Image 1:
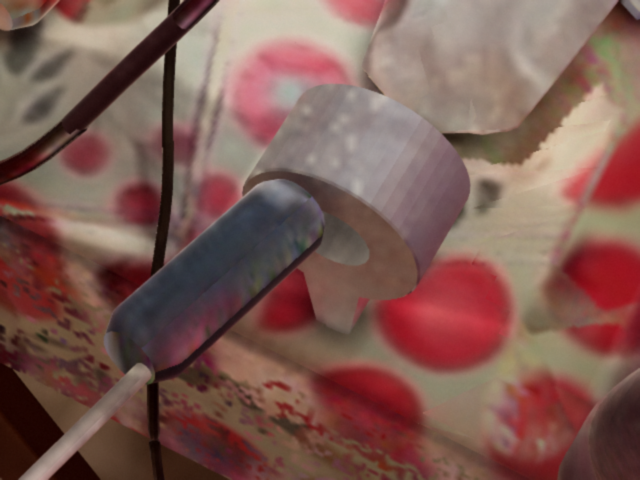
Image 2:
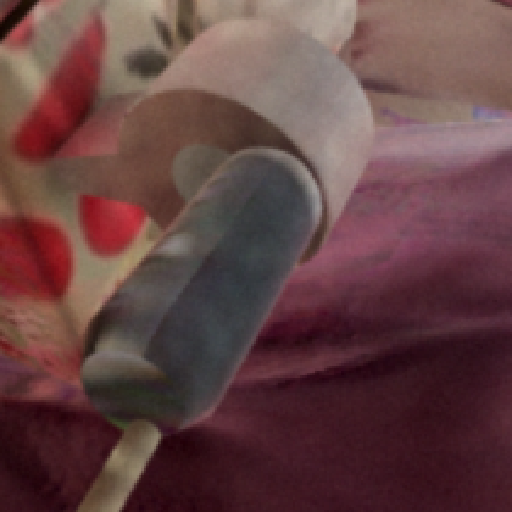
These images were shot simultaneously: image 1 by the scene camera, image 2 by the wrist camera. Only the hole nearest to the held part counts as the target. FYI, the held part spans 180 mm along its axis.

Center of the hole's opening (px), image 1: (329, 236)
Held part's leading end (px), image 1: (299, 206)
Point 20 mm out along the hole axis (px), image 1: (292, 296)
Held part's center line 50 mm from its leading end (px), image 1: (170, 326)
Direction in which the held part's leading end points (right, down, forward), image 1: [0.62, -0.58, 0.53]
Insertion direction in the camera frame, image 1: [0.47, -0.76, 0.46]
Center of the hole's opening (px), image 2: (217, 188)
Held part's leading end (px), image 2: (275, 187)
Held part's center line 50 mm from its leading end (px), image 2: (174, 344)
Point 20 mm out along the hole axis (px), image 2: (173, 249)
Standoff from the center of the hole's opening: 5.0 mm
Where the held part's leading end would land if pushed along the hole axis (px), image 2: (285, 172)
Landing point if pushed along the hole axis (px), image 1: (308, 191)
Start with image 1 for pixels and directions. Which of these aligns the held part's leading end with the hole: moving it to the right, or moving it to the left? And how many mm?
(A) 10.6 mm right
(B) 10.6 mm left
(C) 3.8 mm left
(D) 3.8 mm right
A
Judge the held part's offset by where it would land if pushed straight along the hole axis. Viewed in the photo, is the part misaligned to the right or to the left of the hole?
Left
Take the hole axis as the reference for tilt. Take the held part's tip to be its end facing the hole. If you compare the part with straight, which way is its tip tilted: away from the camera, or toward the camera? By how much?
Away from the camera, 5 degrees
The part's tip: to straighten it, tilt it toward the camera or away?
Toward, by 5°.
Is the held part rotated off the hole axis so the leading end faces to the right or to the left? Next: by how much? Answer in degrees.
Right, 13°
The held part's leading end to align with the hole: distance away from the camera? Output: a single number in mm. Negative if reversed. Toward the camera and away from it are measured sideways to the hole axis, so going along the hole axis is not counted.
+15.4
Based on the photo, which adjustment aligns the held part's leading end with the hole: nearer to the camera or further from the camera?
Further
